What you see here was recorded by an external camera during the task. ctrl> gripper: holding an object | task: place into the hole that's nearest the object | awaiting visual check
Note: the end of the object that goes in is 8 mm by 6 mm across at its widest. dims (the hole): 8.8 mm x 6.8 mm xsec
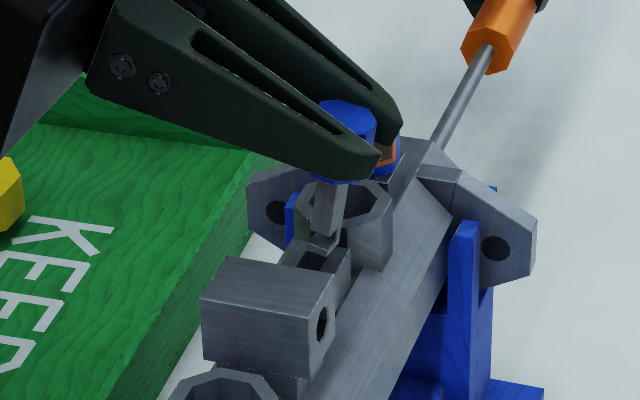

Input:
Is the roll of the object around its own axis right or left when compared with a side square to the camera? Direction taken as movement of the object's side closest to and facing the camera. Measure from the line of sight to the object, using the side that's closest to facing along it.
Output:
left
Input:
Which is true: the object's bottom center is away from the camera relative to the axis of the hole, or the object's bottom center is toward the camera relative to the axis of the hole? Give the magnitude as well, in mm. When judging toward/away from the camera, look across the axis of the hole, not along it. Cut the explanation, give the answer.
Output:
toward, 1.5 mm
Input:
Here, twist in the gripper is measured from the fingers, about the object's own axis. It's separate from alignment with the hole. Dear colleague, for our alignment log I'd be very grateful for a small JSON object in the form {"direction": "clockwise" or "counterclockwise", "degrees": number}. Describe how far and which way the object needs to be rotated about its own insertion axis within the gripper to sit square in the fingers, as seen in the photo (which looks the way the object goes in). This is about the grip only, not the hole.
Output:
{"direction": "counterclockwise", "degrees": 5}
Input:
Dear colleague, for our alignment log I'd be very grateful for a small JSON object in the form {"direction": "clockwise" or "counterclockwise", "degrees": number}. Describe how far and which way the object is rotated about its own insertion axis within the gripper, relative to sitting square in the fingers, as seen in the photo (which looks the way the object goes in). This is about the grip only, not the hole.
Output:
{"direction": "clockwise", "degrees": 5}
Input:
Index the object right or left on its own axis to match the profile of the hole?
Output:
right
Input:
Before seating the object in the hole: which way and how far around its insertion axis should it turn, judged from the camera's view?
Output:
counterclockwise 8°
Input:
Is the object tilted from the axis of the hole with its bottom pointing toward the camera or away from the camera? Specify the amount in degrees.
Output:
away, 4°
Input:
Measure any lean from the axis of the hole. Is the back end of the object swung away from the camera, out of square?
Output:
No
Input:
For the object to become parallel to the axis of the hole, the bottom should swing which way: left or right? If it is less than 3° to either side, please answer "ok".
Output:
right
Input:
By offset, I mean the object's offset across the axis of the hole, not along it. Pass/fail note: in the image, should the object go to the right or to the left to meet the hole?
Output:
To the left
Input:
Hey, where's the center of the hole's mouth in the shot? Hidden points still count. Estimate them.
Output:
[312, 261]
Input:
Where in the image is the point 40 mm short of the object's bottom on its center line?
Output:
[342, 123]
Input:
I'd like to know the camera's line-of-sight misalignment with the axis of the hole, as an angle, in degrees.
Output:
56°
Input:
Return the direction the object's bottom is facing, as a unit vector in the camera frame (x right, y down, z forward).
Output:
[-0.13, 0.80, 0.59]
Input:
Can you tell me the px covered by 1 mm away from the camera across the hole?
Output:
2.1
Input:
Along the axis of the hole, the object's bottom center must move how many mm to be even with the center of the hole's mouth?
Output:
5.8 mm
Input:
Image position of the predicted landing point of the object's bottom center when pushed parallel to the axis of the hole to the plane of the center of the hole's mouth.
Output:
[323, 264]
